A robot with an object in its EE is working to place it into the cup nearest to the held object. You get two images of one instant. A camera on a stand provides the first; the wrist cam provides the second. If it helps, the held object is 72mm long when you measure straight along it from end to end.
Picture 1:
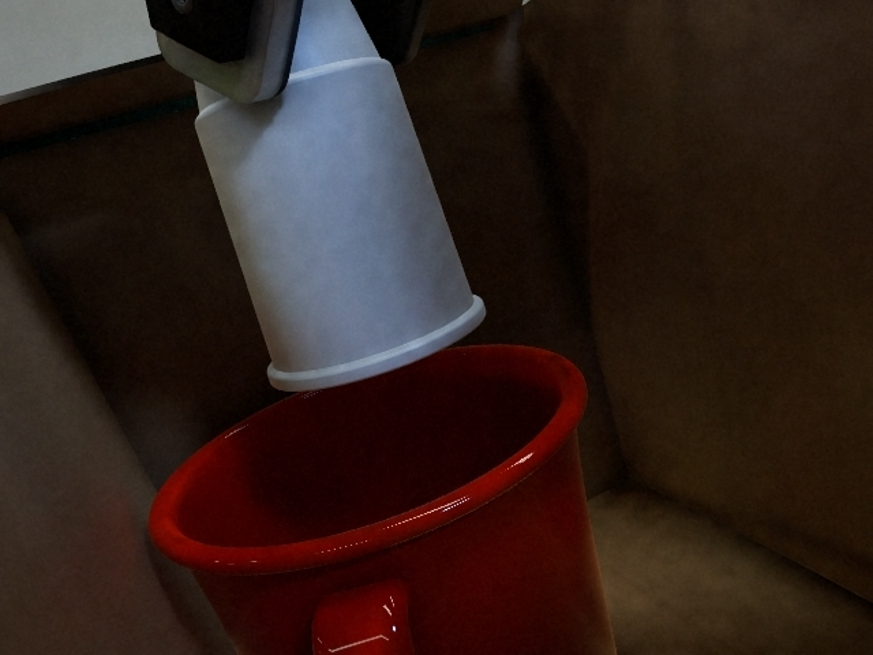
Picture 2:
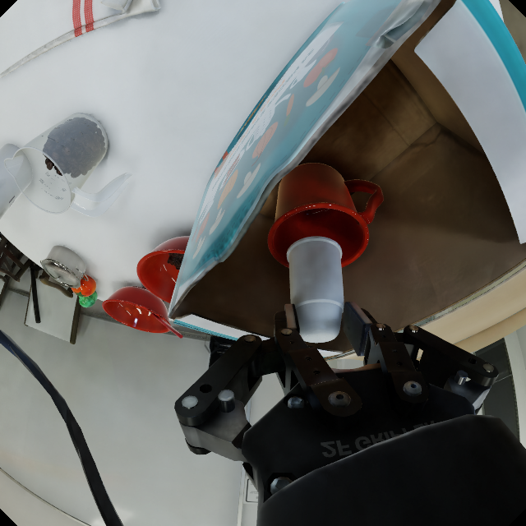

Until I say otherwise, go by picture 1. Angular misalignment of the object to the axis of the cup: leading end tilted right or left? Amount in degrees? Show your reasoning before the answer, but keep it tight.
Leading end at [380, 349]
50 mm back along its center line: [298, 104]
If it were straight, that would be at [301, 102]
The difference has a component of 3.2 px left
At about 5.35 px/mm, that's 3.2 / 5.35 = 0.6 mm
Its rear end leans asin(0.6 / 50) = 1° that way, so its leading end points right
Answer: 1° right

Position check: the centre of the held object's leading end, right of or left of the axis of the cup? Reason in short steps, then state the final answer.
Leading end at [380, 349], cup at [366, 426]
Gap along the axis ≈ 14.3 mm
Pushed straight in, it lands at [400, 412]
Its miss has a component of 36.9 px right
Scale that way ≈ 4.86 px/mm
Offset = 36.9 / 4.86 = 7.6 mm
Answer: Right

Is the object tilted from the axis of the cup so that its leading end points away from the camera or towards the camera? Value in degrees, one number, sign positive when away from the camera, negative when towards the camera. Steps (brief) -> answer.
If it were straight, the object would be seen about 76° from end-on
It's seen about 77° from end-on
Its rear end leans 77 - 76 = 1° away from the camera, so its leading end points towards the camera
Answer: -1
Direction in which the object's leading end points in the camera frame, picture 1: [0.29, 0.93, 0.22]
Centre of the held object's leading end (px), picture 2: [314, 253]
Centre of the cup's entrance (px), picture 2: [319, 244]
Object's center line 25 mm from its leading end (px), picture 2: [315, 279]
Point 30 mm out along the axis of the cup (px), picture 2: [321, 272]
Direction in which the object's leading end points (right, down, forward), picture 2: [0.07, -0.82, 0.58]
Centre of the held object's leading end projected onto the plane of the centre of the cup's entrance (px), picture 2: [313, 240]
